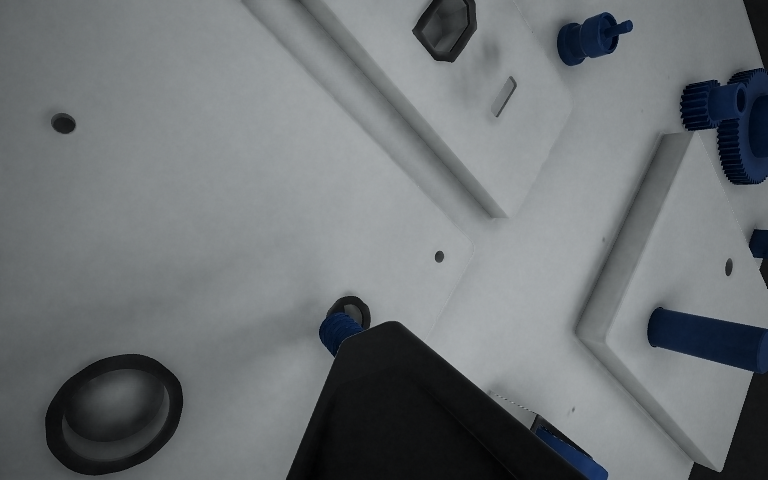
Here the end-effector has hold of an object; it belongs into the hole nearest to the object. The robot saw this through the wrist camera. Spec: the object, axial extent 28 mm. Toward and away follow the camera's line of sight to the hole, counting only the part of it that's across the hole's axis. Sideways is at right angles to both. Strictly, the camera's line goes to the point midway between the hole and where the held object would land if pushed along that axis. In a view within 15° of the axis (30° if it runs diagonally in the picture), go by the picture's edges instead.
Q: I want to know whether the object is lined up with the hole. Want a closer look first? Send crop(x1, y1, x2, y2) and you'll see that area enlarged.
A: crop(200, 220, 370, 390)
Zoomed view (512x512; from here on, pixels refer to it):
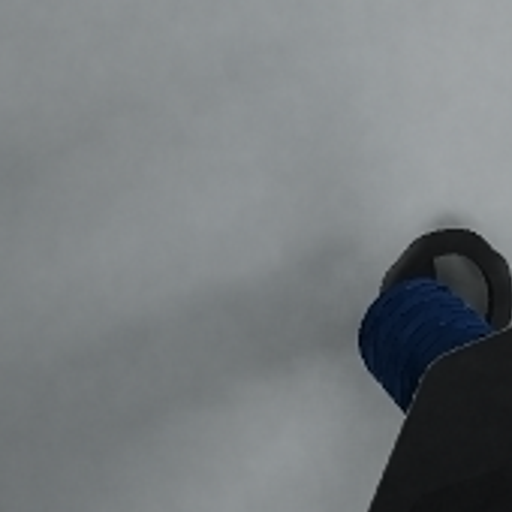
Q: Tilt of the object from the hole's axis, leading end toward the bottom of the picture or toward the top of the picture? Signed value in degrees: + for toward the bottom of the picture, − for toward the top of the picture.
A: -8
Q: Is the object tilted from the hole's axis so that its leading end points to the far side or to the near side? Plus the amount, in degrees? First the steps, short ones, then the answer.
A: If it were straight, the object would be seen about 31° from end-on
It's seen about 30° from end-on
Its back end leans 31 - 30 = 1° to the near side, so its leading end points to the far side
So: 1° to the far side
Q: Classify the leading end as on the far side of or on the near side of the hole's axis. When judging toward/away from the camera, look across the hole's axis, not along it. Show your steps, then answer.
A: Leading end at (409,328), hole at (447,308)
Gap along the axis ≈ 7.8 mm
Pushed straight in, it lands at (362,305)
Its miss has a component of 78.0 px to the near side
Scale that way ≈ 10.89 px/mm
Offset = 78.0 / 10.89 = 7.2 mm
So: near side
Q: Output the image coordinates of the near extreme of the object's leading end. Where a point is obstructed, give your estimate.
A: (363,306)
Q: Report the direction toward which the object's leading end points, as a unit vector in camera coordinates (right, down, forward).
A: [-0.46, -0.18, 0.87]
